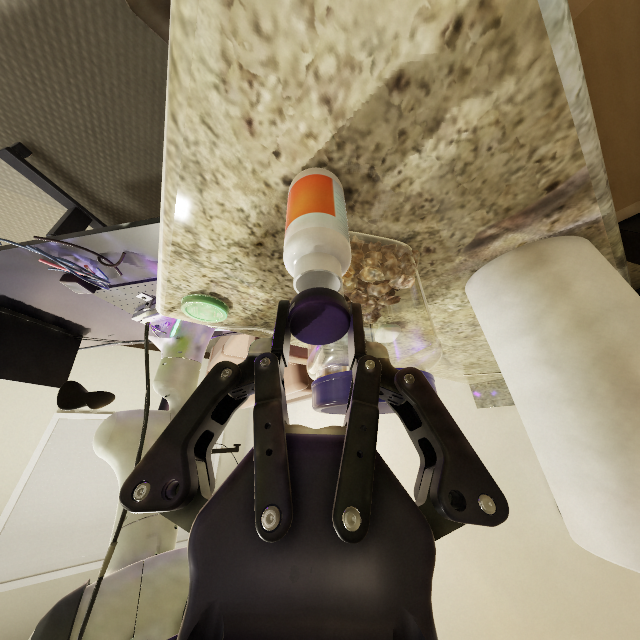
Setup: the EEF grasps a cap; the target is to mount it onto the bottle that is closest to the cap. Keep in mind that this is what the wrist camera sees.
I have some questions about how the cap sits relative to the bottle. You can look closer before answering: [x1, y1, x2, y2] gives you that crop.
[240, 230, 360, 350]
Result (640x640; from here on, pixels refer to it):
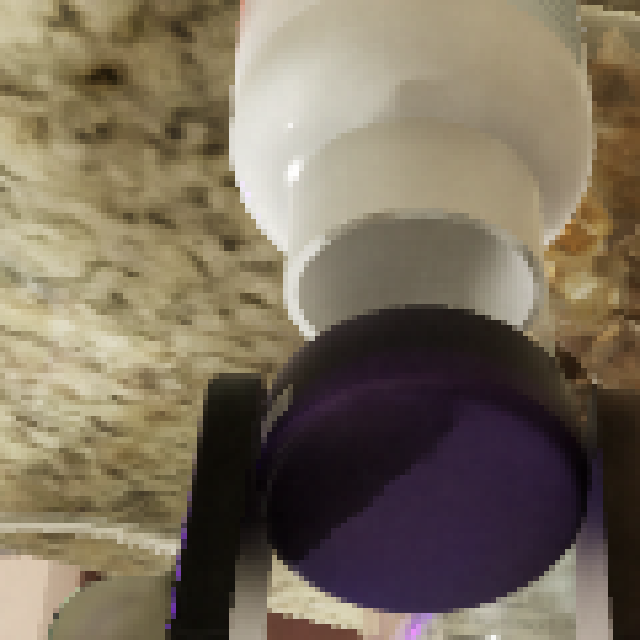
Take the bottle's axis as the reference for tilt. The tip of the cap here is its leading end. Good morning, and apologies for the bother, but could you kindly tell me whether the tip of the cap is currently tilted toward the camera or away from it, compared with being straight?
Away
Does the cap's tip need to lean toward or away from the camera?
It needs to lean toward the camera.
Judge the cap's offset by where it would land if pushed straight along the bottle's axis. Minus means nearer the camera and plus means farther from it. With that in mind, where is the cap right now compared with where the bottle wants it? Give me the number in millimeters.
+5 mm
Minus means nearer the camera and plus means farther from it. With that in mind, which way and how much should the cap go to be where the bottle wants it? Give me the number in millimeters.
-5 mm
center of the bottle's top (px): x=415, y=298
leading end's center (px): x=419, y=431
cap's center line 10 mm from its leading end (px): x=421, y=486
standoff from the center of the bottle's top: 17 mm
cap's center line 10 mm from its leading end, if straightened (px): x=421, y=501
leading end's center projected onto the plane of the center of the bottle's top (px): x=418, y=322
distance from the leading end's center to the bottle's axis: 5 mm
